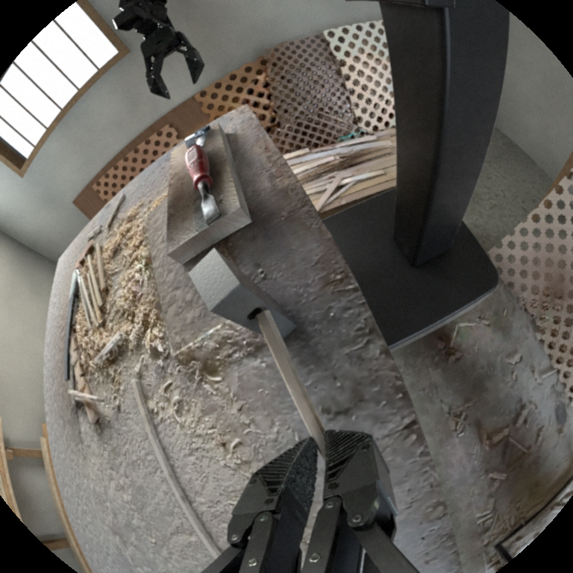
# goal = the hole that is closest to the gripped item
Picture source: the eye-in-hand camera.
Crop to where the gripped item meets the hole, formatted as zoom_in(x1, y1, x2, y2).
zoom_in(210, 280, 310, 380)
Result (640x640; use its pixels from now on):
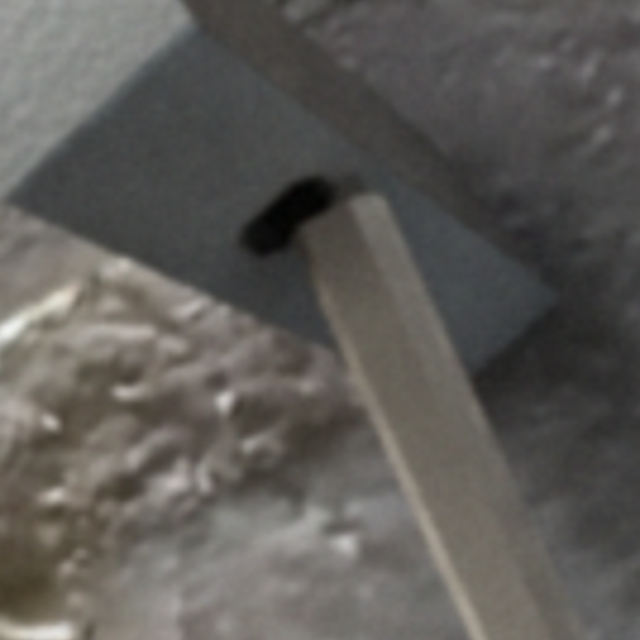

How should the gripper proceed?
Swing the gripped item's rear end 13.2° to the right and 12.9° toward the viewer, pivoting on its leading end. Shift the gripped item 4.4 mm to the left and 2.1 mm toward the viewer. Then guide it straight in.

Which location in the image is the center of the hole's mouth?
(288, 217)

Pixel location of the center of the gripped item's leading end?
(338, 217)

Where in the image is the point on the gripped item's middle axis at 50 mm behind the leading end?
(527, 631)

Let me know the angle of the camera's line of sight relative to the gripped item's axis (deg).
75.4°

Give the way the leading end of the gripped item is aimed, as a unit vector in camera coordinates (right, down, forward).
[-0.42, -0.85, 0.31]

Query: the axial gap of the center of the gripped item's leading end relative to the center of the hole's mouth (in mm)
2.7 mm

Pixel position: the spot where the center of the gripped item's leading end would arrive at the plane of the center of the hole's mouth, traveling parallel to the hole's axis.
(325, 200)
